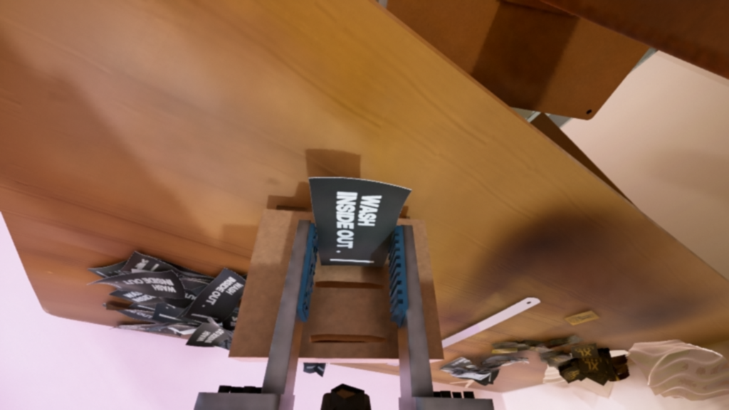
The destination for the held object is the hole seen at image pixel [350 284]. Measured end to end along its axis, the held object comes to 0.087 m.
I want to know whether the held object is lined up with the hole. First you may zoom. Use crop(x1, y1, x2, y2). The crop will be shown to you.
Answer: crop(260, 140, 450, 330)
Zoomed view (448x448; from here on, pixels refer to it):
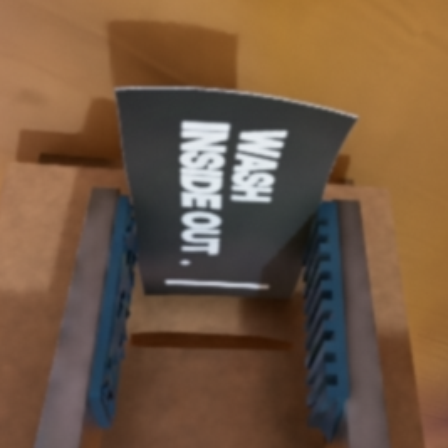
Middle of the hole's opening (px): (213, 340)
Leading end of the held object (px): (217, 296)
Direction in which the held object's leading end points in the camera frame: [-0.07, 0.56, 0.83]
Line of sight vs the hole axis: 18 degrees
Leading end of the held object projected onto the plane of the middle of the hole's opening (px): (217, 298)
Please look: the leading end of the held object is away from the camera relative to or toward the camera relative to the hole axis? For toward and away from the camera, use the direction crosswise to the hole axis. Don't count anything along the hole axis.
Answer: Away
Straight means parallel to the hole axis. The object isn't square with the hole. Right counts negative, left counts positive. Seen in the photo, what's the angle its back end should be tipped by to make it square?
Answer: -4°
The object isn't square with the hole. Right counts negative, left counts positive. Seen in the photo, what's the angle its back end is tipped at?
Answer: 4°
